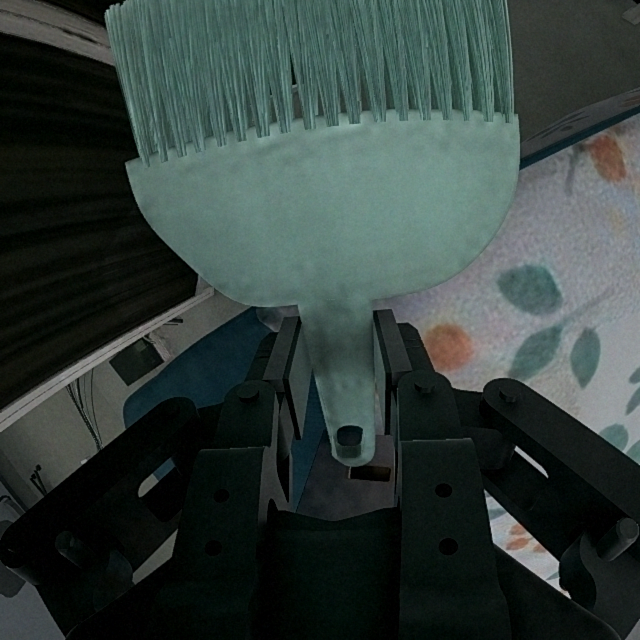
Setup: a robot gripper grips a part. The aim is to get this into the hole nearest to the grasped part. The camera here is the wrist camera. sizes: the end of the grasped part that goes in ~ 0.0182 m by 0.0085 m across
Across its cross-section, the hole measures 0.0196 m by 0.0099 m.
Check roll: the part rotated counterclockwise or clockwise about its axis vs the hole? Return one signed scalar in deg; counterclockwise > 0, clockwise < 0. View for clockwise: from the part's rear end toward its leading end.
7

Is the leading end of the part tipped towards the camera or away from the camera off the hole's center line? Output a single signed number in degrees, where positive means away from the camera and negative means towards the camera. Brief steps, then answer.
If it were straight, the part would be seen about 46° from end-on
It's seen about 38° from end-on
Its rear end leans 46 - 38 = 8° towards the camera, so its leading end points away from the camera
Answer: 8

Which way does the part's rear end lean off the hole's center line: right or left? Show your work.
Leading end at (355, 460)
50 mm back along its center line: (346, 374)
If it were straight, that would be at (360, 363)
The difference has a component of 12.4 px left
At about 2.75 px/mm, that's 12.4 / 2.75 = 4.5 mm
Its rear end leans asin(4.5 / 50) = 5° that way, so its leading end points right
Answer: left
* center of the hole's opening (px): (370, 473)
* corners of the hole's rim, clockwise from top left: (350, 463), (391, 467), (390, 482), (347, 478)
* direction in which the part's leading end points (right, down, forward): [0.13, 0.88, 0.46]
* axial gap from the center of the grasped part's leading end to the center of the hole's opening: 8.2 mm
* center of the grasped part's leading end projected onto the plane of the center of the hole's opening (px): (354, 473)
